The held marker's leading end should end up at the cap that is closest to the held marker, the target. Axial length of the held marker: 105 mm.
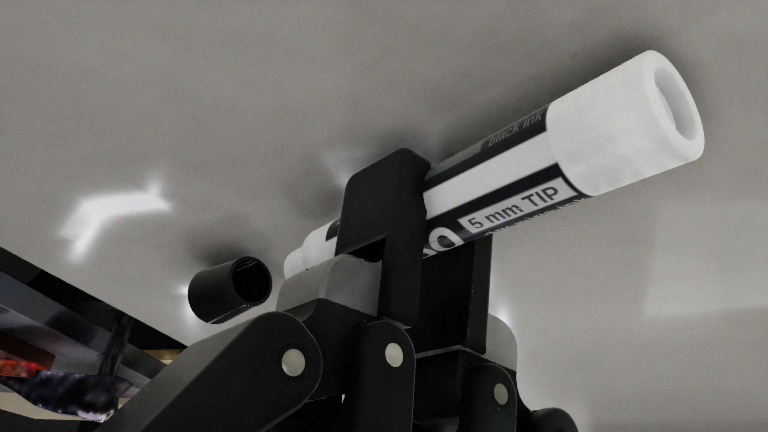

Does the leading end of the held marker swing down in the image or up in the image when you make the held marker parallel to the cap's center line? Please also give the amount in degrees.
up, 2°

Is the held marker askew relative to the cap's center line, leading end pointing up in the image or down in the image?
down

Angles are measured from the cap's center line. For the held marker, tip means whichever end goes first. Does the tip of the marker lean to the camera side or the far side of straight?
It leans to the far side, by 3°.

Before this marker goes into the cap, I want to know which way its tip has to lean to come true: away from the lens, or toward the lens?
Toward the lens

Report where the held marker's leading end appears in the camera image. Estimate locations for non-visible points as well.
(302, 271)

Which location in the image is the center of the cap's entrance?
(251, 280)

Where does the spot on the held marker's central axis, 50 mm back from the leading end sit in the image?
(427, 214)

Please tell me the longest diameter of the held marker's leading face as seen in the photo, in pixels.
43 px

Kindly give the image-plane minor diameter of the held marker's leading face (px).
35 px

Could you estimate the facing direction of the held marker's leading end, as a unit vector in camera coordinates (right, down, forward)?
[-0.65, 0.31, 0.70]

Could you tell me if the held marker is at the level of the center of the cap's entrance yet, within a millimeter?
no

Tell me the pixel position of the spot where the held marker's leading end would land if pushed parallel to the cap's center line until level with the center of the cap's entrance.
(253, 290)
